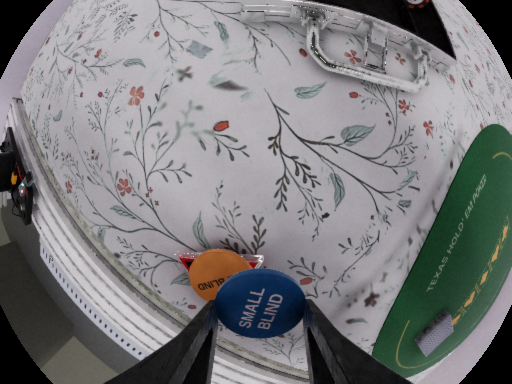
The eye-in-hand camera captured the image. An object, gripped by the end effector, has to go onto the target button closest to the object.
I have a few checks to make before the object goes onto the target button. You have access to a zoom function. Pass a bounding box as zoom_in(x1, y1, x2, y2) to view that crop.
zoom_in(130, 140, 370, 380)
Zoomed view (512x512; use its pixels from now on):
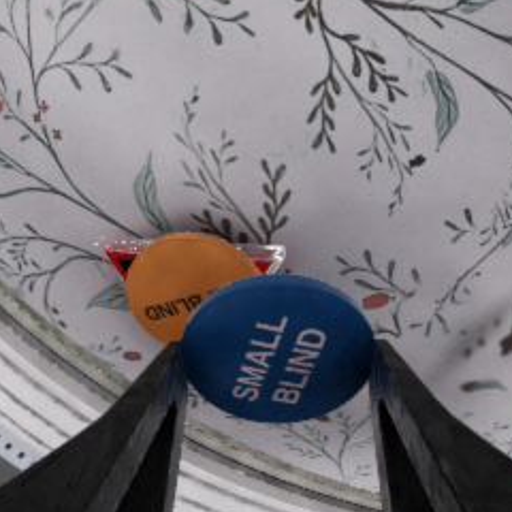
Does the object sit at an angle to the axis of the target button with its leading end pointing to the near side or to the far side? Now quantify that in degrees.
far side, 1°
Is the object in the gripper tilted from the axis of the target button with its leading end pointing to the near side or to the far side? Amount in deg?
far side, 1°
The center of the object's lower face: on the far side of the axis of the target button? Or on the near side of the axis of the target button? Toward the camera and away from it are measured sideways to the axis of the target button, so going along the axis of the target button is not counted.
near side
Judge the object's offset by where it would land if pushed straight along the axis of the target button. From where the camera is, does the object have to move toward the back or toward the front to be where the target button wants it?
back
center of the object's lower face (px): (278, 350)
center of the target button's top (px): (193, 303)
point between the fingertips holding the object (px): (278, 358)
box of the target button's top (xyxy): [124, 238, 266, 356]
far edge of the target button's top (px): (186, 354)
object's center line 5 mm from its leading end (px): (278, 363)
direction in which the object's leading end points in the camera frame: [0.02, -0.12, 0.99]
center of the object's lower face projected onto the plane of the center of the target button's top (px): (280, 290)
